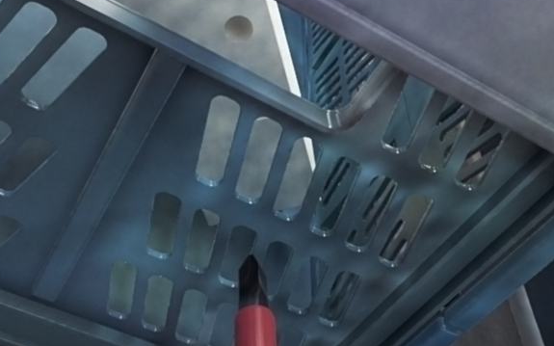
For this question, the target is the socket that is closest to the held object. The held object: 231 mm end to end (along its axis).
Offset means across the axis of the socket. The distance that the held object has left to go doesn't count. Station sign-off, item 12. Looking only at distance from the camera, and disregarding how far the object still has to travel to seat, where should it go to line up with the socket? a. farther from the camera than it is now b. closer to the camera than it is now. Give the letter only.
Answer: b
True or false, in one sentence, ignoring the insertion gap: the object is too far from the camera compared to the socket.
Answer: True, it is too far from the camera.
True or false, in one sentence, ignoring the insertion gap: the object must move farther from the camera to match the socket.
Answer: False, it must not move farther from the camera.
